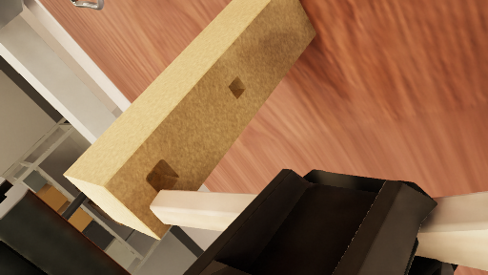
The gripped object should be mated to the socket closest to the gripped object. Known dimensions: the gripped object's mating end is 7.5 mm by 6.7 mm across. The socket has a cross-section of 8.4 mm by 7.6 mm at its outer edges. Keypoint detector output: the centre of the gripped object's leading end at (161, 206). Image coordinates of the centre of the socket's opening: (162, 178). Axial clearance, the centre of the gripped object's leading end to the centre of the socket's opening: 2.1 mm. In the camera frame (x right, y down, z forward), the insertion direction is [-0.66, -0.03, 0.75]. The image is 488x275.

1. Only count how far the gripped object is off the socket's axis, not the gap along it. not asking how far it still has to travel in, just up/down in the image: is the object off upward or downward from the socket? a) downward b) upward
a
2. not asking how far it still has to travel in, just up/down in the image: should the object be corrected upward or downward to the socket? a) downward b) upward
b
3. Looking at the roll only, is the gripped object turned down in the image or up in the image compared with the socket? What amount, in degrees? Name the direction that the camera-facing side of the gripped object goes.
Up, 1°
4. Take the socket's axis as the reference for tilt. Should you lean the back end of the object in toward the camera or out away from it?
toward
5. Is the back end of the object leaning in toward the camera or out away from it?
away
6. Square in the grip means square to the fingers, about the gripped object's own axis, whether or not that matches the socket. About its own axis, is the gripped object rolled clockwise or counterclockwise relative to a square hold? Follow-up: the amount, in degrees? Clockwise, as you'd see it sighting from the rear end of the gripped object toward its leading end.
Clockwise, 1°
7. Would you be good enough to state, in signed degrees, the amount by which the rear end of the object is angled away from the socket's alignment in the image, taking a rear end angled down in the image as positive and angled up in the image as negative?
-7°
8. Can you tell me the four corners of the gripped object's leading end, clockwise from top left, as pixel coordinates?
(160, 188), (175, 205), (162, 224), (146, 207)
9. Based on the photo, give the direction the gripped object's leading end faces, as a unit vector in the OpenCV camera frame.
[-0.77, 0.04, 0.64]
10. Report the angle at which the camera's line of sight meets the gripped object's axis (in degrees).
39°
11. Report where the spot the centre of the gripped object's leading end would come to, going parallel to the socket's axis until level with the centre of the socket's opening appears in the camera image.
(157, 205)
